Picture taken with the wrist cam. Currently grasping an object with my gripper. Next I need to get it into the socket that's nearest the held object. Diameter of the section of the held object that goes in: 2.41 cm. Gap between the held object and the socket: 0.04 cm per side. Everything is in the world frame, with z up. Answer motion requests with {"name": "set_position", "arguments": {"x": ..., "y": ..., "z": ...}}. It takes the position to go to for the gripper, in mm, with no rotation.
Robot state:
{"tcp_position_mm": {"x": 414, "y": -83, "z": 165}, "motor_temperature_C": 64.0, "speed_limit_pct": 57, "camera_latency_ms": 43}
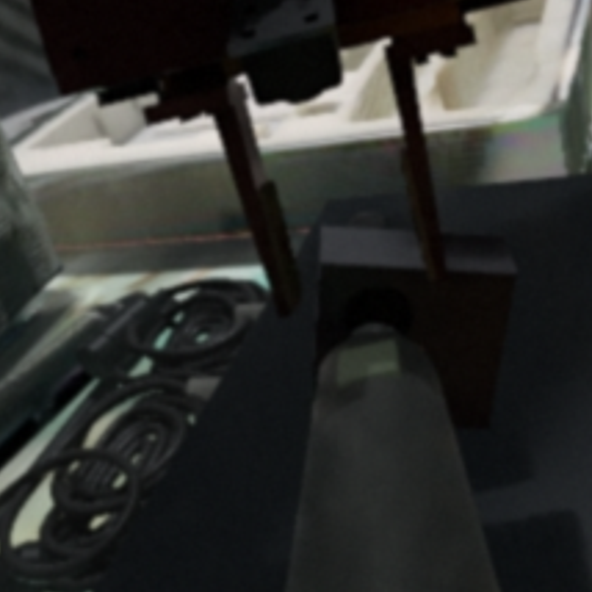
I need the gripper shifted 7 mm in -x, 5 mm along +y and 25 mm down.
{"name": "set_position", "arguments": {"x": 407, "y": -78, "z": 140}}
